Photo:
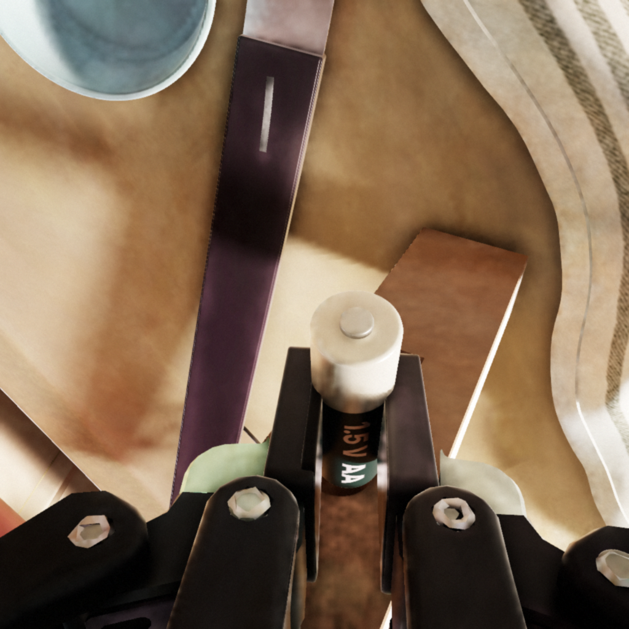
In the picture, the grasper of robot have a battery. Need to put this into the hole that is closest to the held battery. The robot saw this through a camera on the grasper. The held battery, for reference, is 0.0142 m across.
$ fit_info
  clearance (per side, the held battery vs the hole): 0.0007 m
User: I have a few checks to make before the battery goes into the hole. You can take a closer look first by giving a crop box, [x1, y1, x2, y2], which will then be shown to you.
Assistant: [150, 190, 530, 570]
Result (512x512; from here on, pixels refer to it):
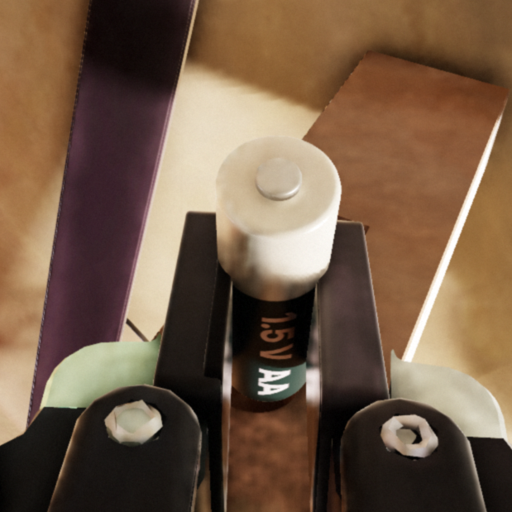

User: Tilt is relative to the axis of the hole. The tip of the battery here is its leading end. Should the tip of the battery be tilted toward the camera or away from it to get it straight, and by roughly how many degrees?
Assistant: Toward the camera, 19°

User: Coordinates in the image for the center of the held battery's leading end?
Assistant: (266, 361)

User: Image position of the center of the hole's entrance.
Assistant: (253, 373)

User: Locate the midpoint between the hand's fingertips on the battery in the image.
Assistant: (271, 273)

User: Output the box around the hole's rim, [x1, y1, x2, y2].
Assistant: [204, 337, 301, 412]

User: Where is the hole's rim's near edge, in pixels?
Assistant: (246, 411)

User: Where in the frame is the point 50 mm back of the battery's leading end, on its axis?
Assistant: (278, 177)

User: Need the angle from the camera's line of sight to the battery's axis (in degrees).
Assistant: 24°

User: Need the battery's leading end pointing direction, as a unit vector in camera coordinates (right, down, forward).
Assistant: [0.02, 0.59, 0.81]

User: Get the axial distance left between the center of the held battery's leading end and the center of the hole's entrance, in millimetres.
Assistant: 3 mm

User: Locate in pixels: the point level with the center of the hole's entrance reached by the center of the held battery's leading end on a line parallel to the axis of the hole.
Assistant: (264, 374)

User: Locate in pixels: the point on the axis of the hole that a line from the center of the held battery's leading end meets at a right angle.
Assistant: (255, 359)

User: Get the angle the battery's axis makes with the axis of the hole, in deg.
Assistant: 19°
